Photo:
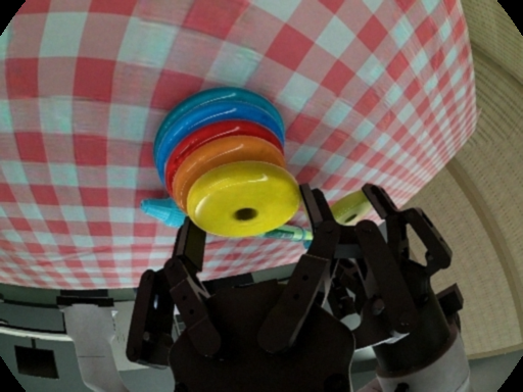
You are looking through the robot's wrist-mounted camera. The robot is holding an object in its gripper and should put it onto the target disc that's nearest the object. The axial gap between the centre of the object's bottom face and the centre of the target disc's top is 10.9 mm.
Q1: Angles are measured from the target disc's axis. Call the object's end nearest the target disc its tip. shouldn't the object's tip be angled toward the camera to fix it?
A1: yes
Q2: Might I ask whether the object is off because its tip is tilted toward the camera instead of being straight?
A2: No
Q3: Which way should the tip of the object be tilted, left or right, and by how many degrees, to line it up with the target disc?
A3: Left, 11 degrees
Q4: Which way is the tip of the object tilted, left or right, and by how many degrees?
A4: Right, 11 degrees
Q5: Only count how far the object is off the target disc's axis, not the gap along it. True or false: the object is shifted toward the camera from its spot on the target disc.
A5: True
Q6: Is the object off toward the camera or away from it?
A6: toward
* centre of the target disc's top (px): (233, 192)
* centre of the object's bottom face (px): (243, 197)
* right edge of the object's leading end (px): (295, 187)
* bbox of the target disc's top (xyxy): [176, 147, 285, 222]
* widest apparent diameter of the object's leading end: 106 px
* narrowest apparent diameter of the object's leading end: 63 px
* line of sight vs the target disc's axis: 54°
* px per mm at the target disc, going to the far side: 0.8
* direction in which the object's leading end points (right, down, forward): [-0.15, -0.81, 0.57]
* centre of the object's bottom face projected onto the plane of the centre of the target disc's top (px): (238, 185)
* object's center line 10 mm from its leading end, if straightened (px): (248, 209)
